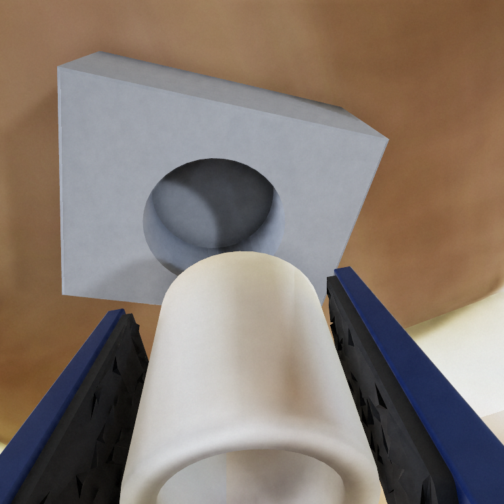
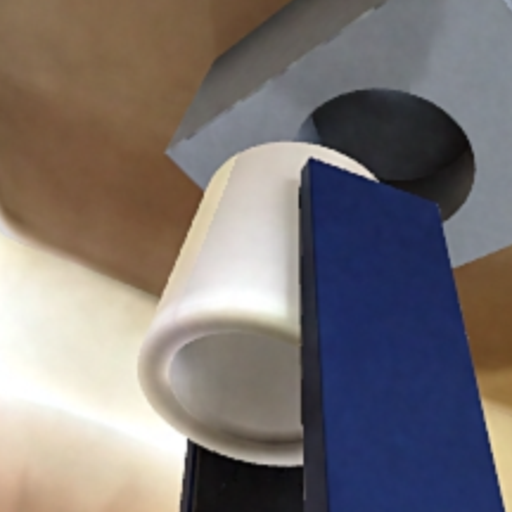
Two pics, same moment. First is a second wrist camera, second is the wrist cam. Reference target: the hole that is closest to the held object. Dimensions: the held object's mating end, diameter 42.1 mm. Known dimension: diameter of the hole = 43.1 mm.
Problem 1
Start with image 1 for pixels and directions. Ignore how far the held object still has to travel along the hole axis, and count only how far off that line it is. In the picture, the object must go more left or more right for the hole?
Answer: More left

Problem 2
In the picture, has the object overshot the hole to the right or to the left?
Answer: It has overshot to the right.

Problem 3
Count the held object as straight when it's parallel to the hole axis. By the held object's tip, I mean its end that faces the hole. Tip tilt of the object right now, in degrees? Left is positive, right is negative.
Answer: -3°

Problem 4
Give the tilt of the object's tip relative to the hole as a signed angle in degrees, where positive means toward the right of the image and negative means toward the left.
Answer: +3°

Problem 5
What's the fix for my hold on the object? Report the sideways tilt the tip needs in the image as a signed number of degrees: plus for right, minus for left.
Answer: -3°

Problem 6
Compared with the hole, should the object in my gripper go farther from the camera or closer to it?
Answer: It should go closer to the camera.

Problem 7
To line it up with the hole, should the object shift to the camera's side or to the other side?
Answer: the camera's side

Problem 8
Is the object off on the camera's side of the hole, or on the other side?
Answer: the other side
